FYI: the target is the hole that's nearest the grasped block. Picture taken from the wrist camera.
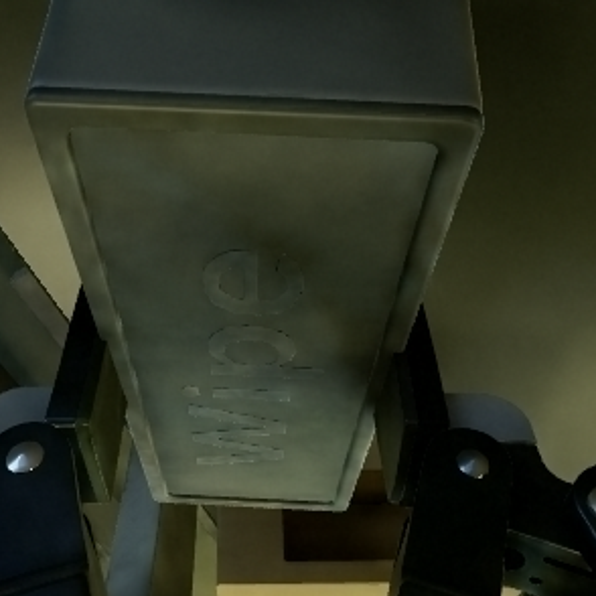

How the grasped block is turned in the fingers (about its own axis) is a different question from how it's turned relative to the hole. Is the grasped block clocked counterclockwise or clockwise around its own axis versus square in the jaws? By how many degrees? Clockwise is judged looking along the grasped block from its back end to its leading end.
Clockwise, 3 degrees
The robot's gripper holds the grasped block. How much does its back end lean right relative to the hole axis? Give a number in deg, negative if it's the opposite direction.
+1
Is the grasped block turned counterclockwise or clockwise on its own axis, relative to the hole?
Clockwise
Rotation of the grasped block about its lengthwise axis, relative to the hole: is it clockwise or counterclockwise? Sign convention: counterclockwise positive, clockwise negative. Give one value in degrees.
-3
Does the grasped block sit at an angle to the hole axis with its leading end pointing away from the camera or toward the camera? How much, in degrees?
Away, 4 degrees
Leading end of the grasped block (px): (252, 458)
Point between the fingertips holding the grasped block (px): (252, 303)
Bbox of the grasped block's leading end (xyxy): [153, 407, 346, 512]
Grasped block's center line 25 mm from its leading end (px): (253, 416)
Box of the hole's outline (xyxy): [281, 468, 460, 561]
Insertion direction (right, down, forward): [0.00, 0.53, 0.85]
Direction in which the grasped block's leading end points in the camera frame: [-0.01, 0.47, 0.88]
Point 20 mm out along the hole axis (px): (376, 484)
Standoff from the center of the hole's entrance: 33 mm
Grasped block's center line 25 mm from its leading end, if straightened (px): (252, 409)
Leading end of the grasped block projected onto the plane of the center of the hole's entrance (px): (253, 508)
